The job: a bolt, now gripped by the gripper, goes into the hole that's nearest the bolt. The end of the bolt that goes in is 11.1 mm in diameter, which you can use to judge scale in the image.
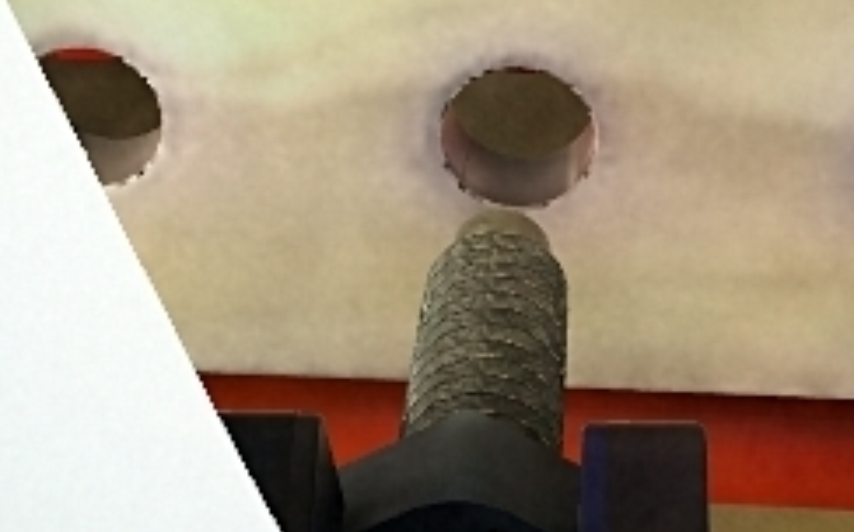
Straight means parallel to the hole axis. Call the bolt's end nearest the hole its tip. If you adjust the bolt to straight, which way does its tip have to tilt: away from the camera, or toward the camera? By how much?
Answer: Toward the camera, 2 degrees
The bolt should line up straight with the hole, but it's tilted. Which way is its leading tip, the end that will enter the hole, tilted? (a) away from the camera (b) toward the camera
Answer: a
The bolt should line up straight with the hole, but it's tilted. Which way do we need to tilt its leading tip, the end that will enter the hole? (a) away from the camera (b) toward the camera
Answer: b
